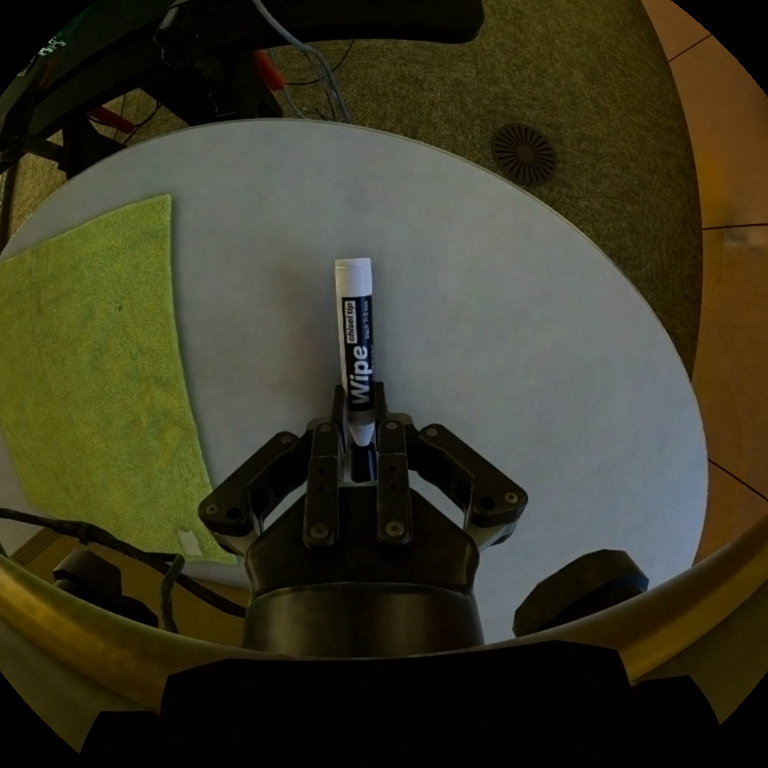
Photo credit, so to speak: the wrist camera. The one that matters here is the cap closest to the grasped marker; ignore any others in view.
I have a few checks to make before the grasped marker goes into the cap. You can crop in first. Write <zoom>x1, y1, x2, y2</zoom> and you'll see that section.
<zoom>300, 350, 420, 470</zoom>
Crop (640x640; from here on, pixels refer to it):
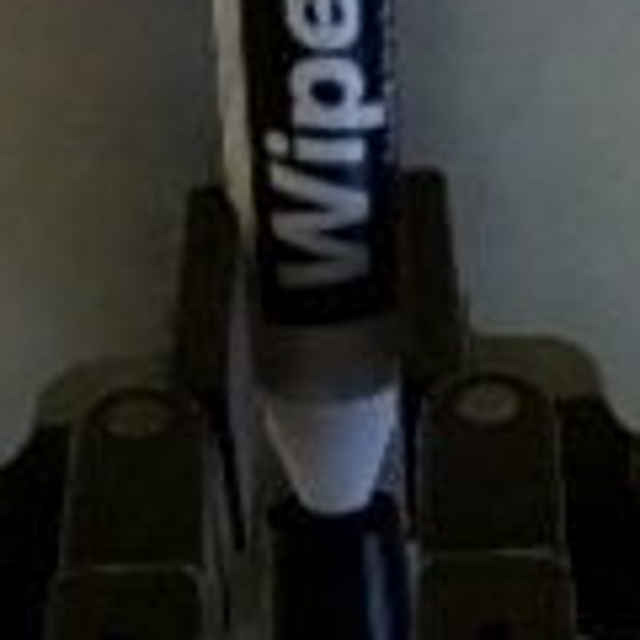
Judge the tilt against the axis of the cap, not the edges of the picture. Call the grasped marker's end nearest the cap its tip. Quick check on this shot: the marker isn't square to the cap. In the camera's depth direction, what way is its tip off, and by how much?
Away from the camera, 7°
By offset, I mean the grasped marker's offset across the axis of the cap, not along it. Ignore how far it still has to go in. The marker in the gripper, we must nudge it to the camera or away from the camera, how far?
Away from the camera, 3 mm.
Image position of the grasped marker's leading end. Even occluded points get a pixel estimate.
[335, 494]
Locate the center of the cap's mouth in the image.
[333, 512]
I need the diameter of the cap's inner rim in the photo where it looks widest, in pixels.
124
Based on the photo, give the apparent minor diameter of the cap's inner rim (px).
53
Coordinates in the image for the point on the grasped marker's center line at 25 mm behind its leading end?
[322, 301]
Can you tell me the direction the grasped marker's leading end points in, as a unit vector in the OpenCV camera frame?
[0.03, 0.93, 0.37]
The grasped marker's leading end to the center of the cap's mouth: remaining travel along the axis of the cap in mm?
4 mm
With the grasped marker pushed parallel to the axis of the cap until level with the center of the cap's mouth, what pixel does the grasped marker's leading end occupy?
[337, 523]
